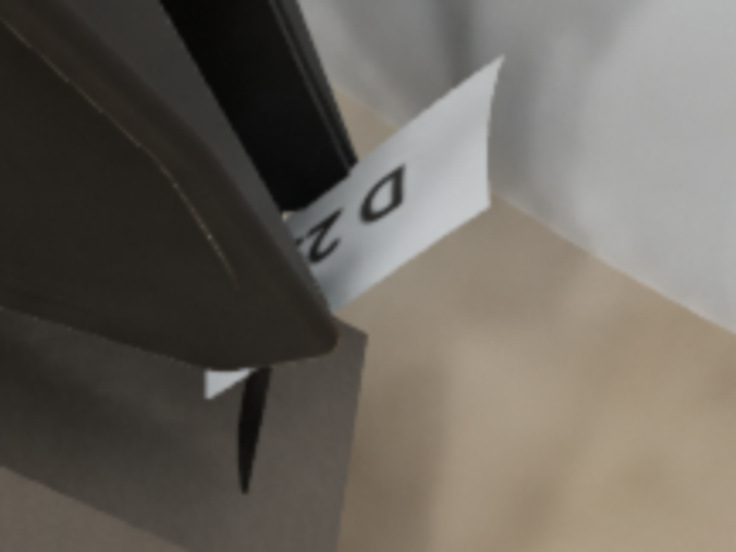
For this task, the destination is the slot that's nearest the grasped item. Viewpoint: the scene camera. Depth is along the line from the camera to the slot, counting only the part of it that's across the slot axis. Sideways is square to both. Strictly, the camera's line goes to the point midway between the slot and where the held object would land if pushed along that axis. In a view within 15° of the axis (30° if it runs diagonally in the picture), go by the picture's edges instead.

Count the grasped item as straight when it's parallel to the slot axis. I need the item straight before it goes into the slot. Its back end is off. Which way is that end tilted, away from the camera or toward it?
Away from the camera.
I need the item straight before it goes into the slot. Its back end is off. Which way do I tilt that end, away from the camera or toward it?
Toward the camera.
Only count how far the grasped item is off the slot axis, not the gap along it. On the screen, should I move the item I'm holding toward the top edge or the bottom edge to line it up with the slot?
bottom
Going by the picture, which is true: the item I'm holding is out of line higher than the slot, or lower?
higher
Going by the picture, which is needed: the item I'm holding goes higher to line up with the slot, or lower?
lower
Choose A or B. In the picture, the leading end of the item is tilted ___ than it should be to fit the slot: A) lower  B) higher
B
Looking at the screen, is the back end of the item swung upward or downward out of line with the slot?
downward
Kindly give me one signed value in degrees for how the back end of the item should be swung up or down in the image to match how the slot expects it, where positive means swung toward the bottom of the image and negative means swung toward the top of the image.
-5°
